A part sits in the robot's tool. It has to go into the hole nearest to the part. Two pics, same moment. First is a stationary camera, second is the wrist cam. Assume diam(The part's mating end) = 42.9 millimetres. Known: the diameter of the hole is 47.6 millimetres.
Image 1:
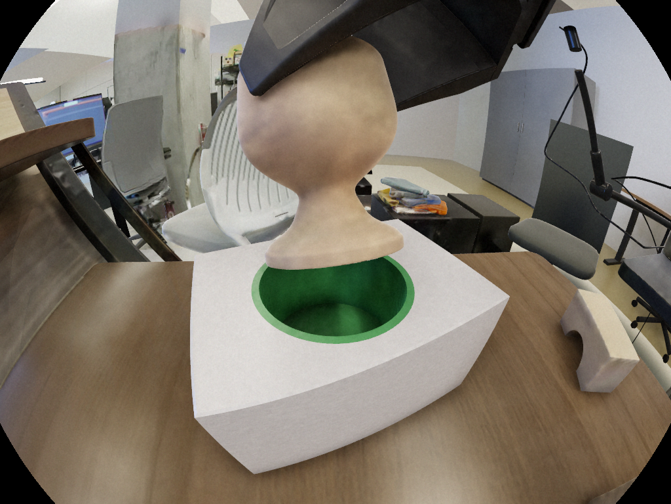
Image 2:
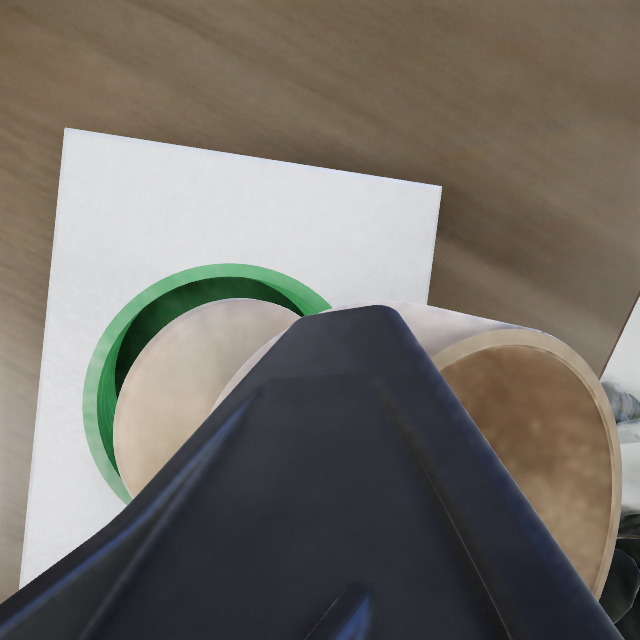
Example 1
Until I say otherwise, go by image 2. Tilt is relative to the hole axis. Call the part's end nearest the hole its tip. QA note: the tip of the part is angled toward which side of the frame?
Left
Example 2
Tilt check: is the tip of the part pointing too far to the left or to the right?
left
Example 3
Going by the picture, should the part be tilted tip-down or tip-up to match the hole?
tip-down
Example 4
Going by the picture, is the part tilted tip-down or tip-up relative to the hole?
tip-up
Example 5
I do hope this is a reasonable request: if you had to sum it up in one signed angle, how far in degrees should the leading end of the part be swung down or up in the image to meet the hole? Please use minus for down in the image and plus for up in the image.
-3°
